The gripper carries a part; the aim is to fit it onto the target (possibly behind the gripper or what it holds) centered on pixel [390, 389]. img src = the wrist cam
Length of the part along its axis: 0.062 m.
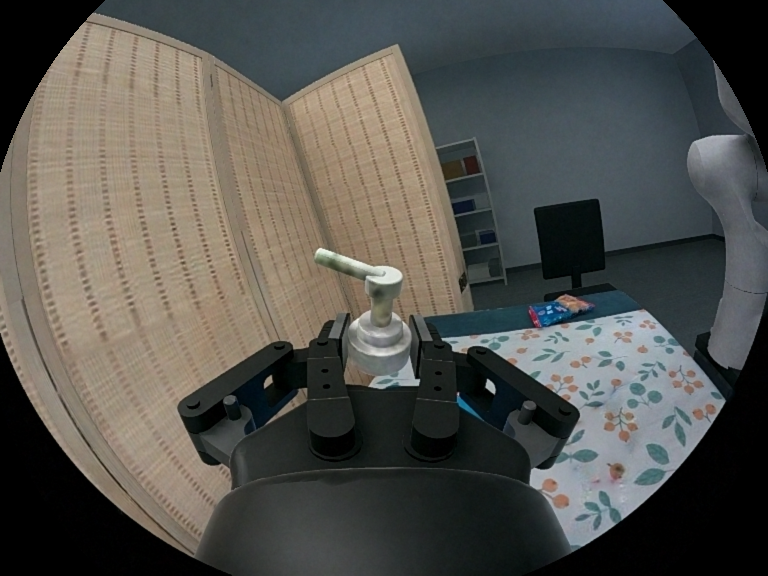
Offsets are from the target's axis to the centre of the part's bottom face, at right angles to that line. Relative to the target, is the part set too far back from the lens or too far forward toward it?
Too far forward toward the lens, 2.5 mm.
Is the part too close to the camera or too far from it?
Too close
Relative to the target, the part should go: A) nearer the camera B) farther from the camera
B
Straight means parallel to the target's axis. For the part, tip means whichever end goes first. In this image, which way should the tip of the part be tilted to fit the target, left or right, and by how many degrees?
Right, 15 degrees
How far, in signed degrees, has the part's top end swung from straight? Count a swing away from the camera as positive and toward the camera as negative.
-21°
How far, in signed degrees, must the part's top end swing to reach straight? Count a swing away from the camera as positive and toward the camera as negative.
+21°
